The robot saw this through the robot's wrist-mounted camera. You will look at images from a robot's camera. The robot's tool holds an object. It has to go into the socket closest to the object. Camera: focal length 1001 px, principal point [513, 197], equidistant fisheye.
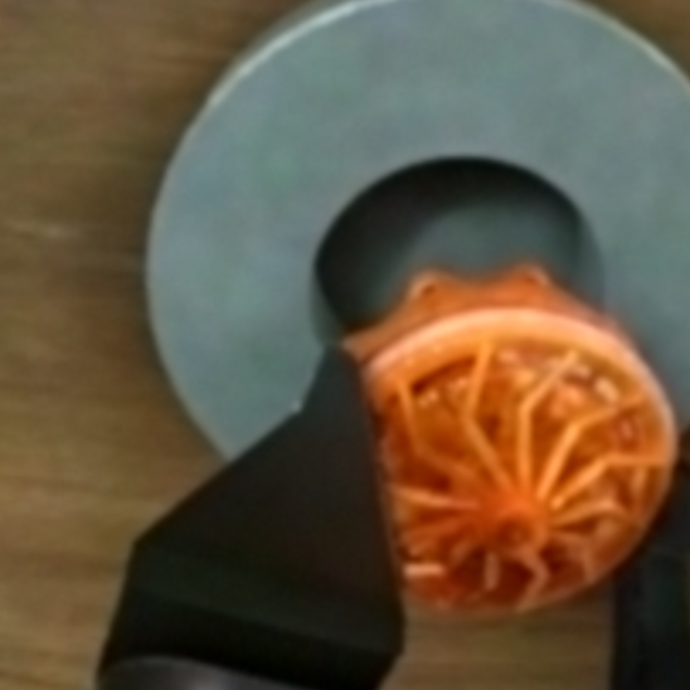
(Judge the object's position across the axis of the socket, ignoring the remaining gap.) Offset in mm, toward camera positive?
-9.4 mm

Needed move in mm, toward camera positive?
9.4 mm

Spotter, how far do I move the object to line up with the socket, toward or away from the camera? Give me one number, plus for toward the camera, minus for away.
+9.4 mm
